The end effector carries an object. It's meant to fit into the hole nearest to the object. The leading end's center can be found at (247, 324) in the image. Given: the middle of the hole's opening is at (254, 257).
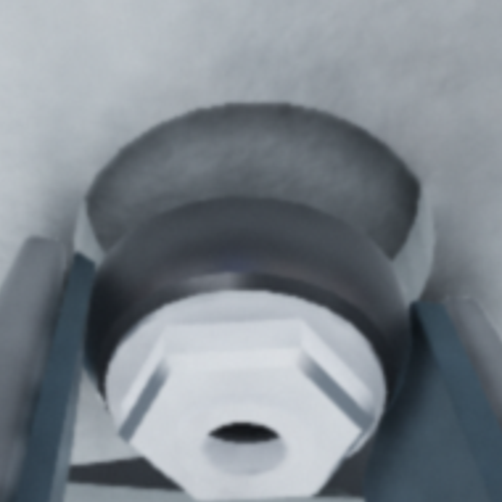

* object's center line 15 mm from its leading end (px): (244, 449)
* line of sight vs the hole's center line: 39 degrees
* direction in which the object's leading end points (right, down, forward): [-0.02, -0.49, 0.87]
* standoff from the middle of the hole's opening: 4.0 mm
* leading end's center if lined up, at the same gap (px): (256, 285)
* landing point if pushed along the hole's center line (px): (246, 296)

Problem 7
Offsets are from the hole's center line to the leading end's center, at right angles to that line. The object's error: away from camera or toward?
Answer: Away from the camera.

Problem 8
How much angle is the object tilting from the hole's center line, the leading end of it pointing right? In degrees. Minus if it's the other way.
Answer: 2
